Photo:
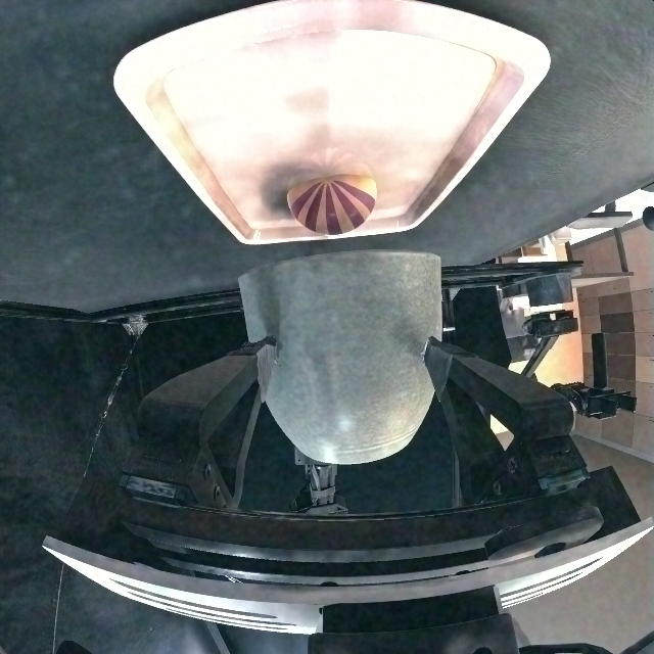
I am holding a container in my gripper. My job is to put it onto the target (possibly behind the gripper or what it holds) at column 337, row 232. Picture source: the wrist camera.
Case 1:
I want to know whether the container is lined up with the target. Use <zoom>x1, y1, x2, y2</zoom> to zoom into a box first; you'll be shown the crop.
<zoom>180, 110, 460, 390</zoom>
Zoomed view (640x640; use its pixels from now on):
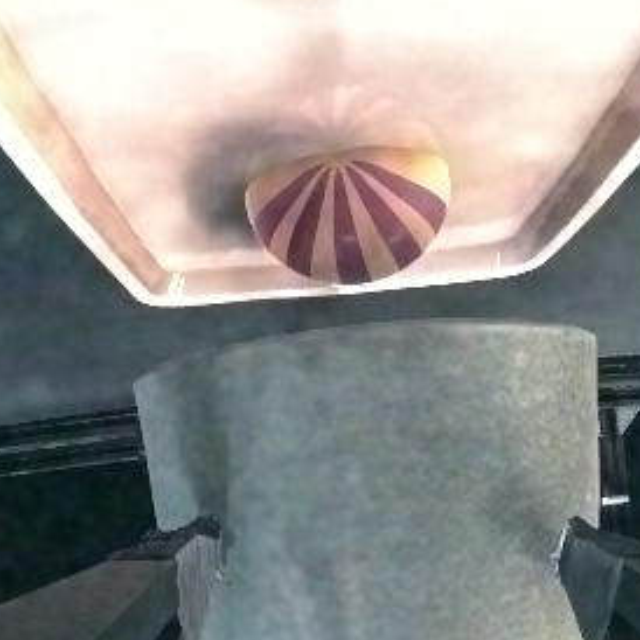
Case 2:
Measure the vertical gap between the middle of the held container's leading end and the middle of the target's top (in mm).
21.2 mm
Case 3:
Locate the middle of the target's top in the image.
x=359, y=278
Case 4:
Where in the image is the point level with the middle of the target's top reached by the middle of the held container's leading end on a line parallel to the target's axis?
x=358, y=285
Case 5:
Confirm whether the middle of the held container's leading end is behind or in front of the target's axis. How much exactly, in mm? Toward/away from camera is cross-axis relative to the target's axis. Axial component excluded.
behind, 5.8 mm
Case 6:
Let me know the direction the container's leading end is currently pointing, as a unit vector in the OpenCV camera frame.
[-0.09, -0.99, -0.06]
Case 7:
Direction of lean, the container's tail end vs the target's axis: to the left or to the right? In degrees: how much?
left, 1°
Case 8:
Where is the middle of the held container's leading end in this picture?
x=367, y=358
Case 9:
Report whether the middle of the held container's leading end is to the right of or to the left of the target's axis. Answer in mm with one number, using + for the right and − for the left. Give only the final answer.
-0.6
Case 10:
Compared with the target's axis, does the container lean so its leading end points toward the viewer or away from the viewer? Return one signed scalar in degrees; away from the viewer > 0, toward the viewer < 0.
-5
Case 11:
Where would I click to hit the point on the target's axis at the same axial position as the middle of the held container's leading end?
x=368, y=353
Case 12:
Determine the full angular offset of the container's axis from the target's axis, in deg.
5°
